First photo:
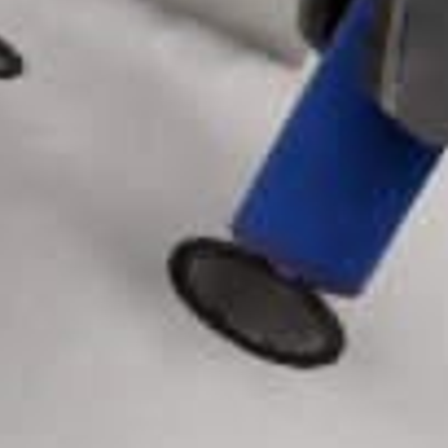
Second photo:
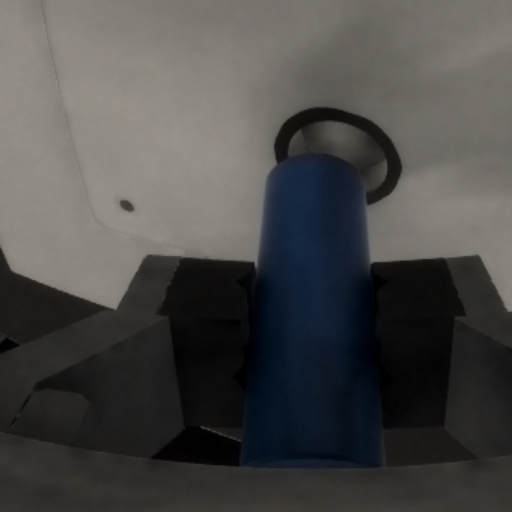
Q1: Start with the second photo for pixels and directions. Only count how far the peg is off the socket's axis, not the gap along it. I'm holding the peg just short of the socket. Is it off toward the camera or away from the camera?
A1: It's off away from the camera.
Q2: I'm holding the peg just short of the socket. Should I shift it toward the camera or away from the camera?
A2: I should shift it toward the camera.
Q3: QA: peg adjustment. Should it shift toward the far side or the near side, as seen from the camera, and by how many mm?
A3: Near side, 0.9 mm
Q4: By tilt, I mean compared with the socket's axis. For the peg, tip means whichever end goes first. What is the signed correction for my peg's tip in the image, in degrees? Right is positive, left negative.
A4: 14.0°
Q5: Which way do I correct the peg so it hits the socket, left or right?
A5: right
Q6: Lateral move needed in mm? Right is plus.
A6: 1.8 mm
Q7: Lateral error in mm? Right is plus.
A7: -1.8 mm
